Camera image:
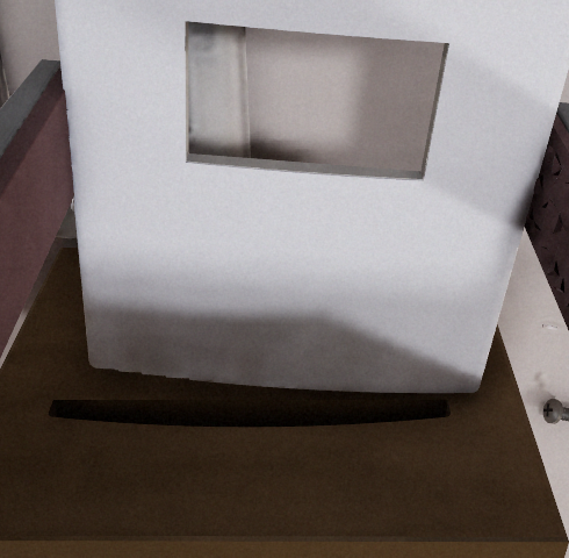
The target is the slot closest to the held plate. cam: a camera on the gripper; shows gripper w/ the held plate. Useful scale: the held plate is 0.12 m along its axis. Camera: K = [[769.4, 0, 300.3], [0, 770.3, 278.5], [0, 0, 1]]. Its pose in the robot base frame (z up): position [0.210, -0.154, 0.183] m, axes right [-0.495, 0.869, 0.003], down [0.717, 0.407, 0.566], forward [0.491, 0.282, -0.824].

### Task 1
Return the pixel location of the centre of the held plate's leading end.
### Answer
(285, 379)
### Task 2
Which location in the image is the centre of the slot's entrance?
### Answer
(248, 413)
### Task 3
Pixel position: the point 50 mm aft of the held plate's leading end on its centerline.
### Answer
(306, 156)
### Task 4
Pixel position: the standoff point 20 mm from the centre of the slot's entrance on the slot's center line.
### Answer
(243, 335)
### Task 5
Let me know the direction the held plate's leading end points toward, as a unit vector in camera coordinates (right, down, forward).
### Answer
[-0.08, 0.83, 0.56]
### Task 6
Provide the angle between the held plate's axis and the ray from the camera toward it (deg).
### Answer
49 degrees
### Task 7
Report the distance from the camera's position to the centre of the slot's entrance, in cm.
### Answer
15.8 cm
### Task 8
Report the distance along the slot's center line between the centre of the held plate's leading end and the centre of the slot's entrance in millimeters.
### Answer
4 mm
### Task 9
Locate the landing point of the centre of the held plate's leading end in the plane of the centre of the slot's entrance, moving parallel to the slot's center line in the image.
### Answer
(285, 392)
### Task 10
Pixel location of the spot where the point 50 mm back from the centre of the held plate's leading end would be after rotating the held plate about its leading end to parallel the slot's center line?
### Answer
(279, 156)
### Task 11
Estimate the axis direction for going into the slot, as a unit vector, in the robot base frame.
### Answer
[0.86, 0.50, 0.00]
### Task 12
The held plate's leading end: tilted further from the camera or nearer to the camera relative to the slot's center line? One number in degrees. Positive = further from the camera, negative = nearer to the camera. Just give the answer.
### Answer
0
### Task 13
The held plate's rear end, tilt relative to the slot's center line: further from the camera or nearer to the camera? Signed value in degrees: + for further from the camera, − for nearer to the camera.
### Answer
0
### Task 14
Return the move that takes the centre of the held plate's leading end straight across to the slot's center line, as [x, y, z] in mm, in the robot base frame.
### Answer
[3.7, -6.4, 5.9]
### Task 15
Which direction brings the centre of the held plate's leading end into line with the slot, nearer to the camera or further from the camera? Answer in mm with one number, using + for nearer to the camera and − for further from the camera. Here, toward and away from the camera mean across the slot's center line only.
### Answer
5
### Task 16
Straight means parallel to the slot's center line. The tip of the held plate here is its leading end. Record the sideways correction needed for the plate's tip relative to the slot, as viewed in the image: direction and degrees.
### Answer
Right, 5°
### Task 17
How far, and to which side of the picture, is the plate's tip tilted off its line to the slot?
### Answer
5° to the left
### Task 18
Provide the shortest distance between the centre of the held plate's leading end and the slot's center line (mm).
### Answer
9 mm
